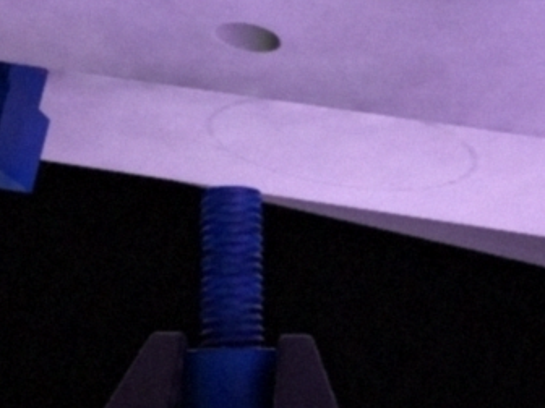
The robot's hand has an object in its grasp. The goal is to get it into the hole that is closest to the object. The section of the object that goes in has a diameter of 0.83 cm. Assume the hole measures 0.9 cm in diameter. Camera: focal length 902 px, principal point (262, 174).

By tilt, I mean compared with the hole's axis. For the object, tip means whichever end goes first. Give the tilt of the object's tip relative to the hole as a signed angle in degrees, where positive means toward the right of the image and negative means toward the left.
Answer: -11.1°
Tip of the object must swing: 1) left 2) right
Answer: 2
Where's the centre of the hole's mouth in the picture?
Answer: (247, 38)
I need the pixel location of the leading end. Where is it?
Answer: (231, 193)
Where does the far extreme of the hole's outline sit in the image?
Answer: (244, 51)
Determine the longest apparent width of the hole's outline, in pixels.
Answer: 66 px
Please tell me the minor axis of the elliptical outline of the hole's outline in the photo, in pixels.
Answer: 27 px
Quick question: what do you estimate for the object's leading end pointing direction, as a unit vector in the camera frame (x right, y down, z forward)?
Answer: [-0.02, -0.97, 0.26]
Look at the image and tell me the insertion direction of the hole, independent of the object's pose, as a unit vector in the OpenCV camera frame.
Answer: [0.17, -0.95, 0.27]
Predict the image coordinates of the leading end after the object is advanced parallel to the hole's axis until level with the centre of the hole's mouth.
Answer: (260, 41)
